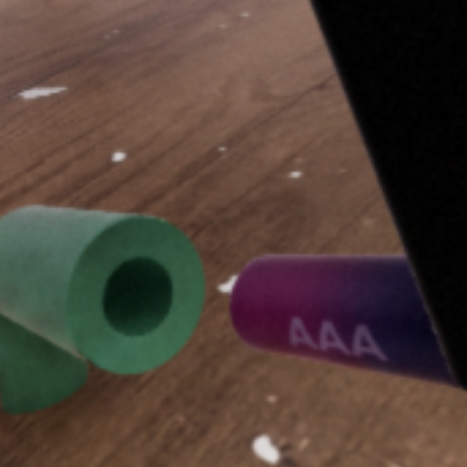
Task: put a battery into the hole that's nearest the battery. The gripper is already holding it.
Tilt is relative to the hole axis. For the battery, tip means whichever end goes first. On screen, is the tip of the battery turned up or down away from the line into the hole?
down
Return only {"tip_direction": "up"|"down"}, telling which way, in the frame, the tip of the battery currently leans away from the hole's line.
{"tip_direction": "down"}
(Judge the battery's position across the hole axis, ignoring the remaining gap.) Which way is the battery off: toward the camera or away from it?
Toward the camera, 1 mm.
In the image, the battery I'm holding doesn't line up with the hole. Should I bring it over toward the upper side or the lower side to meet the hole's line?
lower
